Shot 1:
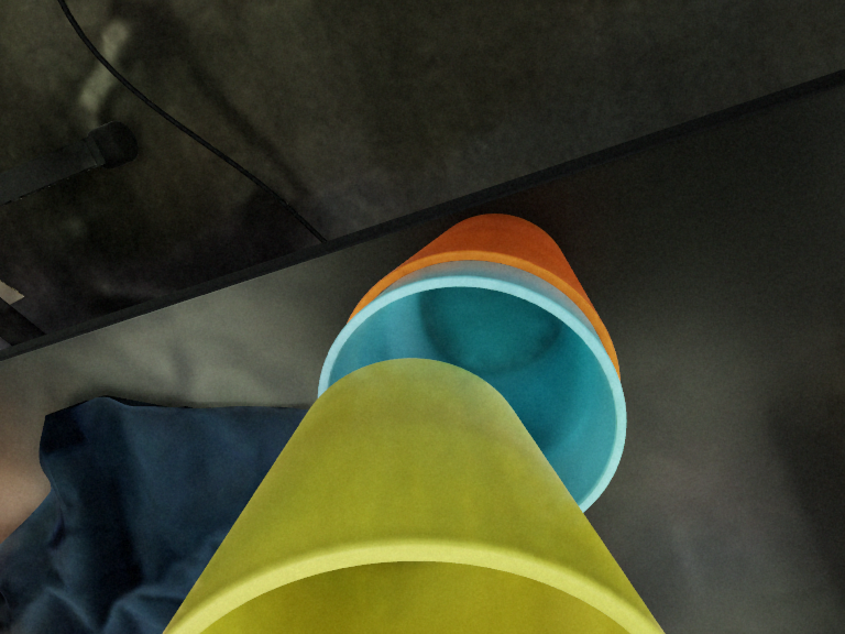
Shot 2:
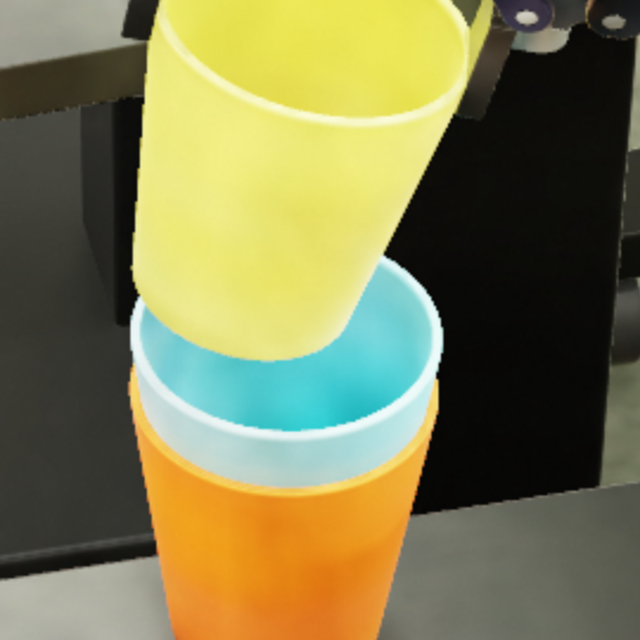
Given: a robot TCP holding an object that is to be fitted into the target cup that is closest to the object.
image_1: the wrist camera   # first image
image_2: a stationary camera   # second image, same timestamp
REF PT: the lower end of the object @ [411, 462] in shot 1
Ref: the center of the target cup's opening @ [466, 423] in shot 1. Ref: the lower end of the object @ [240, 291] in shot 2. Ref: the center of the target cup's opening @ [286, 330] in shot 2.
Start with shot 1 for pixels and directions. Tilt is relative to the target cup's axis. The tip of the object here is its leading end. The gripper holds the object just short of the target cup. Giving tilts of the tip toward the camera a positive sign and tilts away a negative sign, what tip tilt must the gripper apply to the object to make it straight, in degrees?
+6°
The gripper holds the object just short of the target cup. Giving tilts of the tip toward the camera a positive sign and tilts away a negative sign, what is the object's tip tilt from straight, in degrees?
-6°
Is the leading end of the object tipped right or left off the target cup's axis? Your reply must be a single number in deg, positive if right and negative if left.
-10
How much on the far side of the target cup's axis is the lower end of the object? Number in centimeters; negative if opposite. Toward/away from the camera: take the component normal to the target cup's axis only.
0.57
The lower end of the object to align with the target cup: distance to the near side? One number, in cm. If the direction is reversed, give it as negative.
0.57
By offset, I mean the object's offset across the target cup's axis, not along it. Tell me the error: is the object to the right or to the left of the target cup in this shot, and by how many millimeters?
To the left, 10.5 millimeters
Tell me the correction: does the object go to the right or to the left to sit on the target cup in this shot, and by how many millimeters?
To the right, 10.5 millimeters
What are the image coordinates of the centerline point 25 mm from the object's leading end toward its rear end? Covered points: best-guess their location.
[411, 525]
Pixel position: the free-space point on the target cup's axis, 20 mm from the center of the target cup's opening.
[456, 468]
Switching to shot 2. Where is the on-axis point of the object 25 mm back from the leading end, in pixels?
[261, 213]
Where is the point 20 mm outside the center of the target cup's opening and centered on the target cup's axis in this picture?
[288, 270]
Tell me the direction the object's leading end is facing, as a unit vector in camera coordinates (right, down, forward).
[-0.21, 0.79, 0.57]
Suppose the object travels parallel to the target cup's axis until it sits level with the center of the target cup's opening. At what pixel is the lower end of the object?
[239, 335]
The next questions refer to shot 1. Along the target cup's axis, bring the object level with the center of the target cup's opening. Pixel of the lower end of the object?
[421, 430]
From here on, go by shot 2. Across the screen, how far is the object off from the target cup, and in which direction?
11.8 mm to the left
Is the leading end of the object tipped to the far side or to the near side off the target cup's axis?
near side
